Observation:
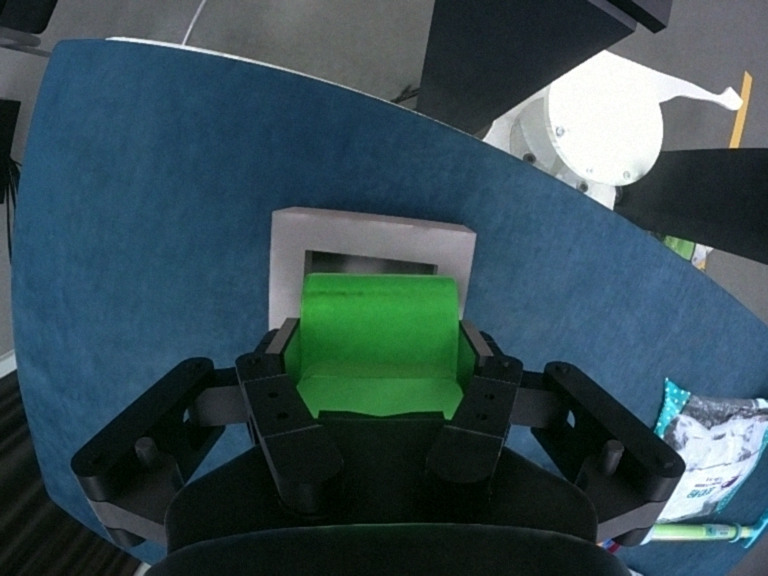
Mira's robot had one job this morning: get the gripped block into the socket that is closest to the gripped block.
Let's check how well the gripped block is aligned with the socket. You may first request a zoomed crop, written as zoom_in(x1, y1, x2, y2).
zoom_in(250, 210, 520, 480)
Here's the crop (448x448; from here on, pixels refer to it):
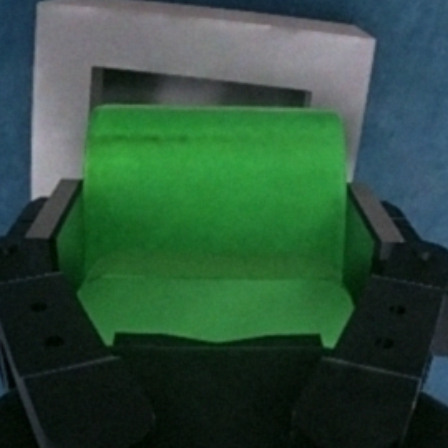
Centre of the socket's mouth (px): [190, 182]
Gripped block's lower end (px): [212, 213]
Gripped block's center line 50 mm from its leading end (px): [215, 264]
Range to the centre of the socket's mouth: 18.9 cm
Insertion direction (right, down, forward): [0.05, -0.27, 0.96]
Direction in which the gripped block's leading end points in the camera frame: [-0.02, -0.08, 1.00]
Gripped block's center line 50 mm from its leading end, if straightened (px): [198, 303]
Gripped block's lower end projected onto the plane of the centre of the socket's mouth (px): [214, 200]

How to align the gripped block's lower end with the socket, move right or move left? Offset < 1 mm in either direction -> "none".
Left

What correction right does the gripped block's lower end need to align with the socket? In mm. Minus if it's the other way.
-8.4

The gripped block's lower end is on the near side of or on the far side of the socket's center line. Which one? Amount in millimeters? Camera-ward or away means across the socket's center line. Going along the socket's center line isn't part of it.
Far side, 4.1 mm

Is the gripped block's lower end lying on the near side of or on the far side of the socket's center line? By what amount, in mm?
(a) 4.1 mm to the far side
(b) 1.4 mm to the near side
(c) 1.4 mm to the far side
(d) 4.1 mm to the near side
a

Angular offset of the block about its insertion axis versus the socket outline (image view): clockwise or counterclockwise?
counterclockwise

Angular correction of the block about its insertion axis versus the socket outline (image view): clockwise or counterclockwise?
clockwise

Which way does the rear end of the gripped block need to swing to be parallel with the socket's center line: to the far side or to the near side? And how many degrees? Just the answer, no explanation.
Far side, 11 degrees

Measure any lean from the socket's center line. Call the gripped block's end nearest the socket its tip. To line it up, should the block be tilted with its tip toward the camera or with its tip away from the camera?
Tilt it 11° with its tip toward the camera.
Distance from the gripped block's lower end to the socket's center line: 9.4 mm
